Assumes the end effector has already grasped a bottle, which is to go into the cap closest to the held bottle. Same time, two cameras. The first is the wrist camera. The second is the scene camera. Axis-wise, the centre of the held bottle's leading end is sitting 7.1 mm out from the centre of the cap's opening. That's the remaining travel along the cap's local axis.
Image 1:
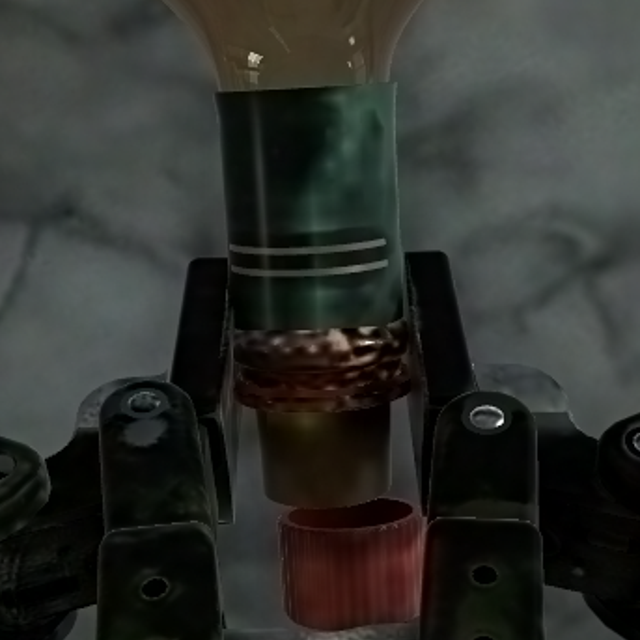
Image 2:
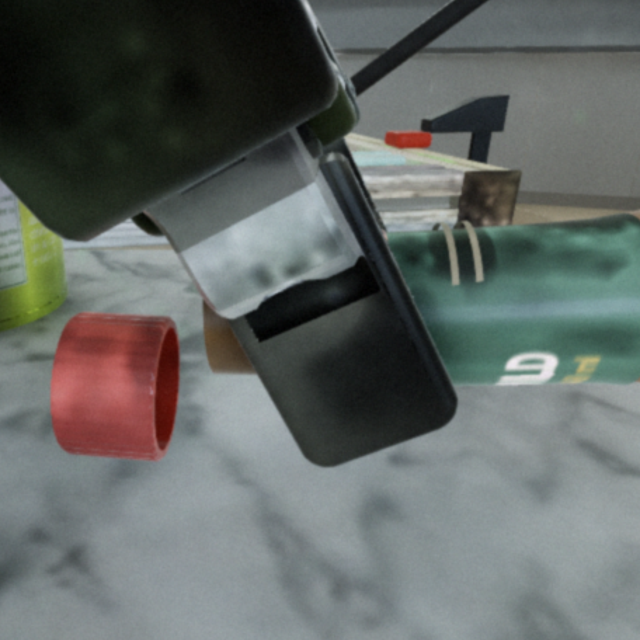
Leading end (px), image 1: [327, 488]
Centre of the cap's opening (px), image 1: [350, 513]
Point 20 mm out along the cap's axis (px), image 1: [343, 389]
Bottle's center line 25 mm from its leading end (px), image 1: [318, 324]
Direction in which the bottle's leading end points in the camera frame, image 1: [0.05, 0.98, 0.21]
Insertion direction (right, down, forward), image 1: [0.06, 0.99, 0.11]
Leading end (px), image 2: [212, 315]
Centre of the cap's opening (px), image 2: [167, 388]
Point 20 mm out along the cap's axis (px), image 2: [290, 396]
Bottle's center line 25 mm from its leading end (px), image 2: [375, 308]
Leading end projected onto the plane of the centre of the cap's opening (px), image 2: [169, 312]
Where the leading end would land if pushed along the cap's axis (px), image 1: [330, 534]
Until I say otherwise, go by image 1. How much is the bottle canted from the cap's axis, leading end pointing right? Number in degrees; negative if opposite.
0
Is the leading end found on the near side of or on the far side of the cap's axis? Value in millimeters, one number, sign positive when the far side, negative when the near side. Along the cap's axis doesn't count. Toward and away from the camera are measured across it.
-12.0
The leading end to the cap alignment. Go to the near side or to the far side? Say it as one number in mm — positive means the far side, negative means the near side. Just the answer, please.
12.0
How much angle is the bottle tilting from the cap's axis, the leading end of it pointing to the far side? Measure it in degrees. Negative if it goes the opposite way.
6
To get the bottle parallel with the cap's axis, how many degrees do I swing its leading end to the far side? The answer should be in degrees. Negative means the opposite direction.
-6
